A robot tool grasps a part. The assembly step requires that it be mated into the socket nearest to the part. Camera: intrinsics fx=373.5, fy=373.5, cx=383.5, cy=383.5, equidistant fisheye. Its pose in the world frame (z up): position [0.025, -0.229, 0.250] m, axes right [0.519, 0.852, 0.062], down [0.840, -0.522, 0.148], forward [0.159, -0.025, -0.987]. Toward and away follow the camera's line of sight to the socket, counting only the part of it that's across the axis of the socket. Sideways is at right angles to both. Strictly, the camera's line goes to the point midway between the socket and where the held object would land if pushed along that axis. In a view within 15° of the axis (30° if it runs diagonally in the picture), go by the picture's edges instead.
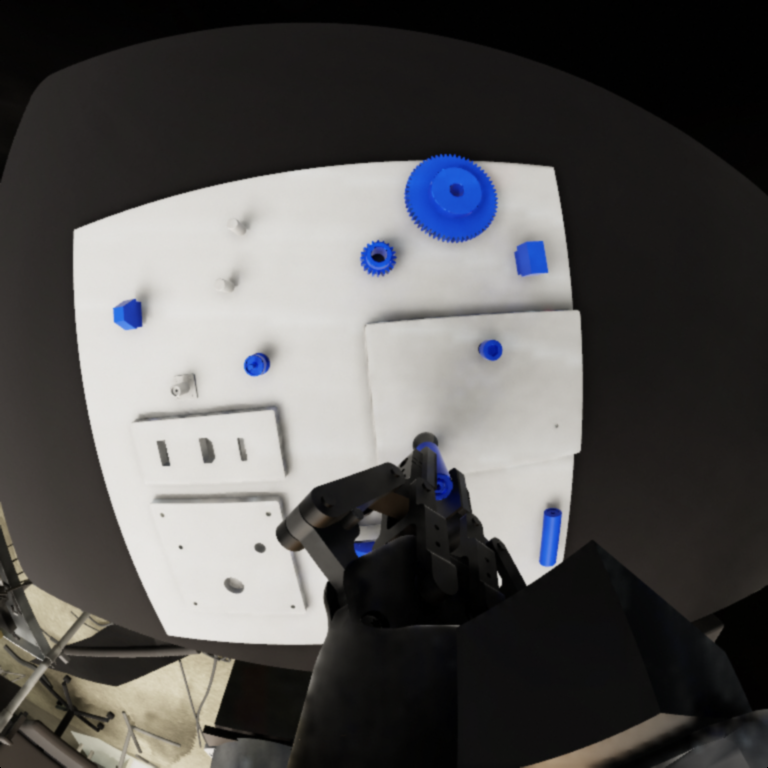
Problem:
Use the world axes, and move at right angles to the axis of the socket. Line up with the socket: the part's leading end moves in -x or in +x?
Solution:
-x
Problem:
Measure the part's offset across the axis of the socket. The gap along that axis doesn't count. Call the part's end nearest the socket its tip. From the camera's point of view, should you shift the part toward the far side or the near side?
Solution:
The near side
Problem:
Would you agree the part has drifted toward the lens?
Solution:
No
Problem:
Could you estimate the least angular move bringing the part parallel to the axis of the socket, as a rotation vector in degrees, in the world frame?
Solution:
[-4, -1, 0]
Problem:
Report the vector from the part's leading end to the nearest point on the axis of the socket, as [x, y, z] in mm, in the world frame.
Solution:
[-4.8, 2.0, 0.0]
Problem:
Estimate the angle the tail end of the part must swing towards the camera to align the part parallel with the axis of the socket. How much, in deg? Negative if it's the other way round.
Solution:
1
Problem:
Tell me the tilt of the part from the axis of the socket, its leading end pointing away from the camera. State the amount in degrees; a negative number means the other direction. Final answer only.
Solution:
-1
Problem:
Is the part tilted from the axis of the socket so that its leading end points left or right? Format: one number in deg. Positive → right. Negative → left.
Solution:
4
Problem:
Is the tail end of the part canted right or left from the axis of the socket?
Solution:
left
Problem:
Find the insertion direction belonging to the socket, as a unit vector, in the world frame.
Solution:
[0.00, 0.00, -1.00]
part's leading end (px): (427, 453)
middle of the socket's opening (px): (425, 444)
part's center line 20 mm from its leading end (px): (431, 465)
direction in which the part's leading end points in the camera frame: [-0.01, -0.20, 0.98]
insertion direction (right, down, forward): [-0.06, -0.15, 0.99]
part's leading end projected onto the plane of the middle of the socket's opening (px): (426, 452)
